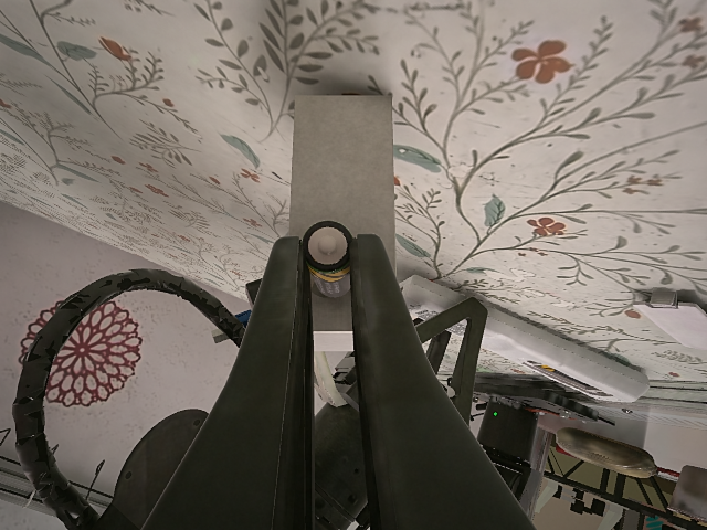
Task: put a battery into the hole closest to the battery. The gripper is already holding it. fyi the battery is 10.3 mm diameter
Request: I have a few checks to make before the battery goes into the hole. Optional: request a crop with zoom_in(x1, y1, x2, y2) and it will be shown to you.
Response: zoom_in(280, 200, 410, 330)
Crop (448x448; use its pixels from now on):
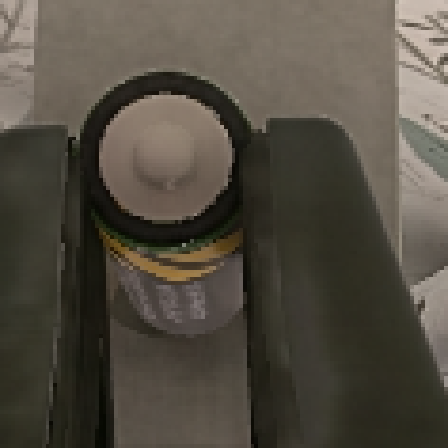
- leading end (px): (188, 274)
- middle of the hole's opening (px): (173, 246)
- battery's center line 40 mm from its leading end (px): (167, 169)
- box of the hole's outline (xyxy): [79, 157, 268, 338]
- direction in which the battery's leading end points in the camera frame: [-0.01, 0.18, 0.98]
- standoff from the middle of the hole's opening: 1.2 mm
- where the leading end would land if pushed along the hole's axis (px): (189, 277)
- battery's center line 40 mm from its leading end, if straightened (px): (161, 90)
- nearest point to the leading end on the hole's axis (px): (173, 242)
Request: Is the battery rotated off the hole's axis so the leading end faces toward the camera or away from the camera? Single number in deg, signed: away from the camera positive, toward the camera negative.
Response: +7
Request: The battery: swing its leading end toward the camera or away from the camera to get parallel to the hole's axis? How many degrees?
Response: toward, 7°
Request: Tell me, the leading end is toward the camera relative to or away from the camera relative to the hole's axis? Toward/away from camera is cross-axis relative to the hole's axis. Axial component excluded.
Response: toward
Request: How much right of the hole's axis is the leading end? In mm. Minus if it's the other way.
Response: +0.8
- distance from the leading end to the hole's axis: 3.0 mm
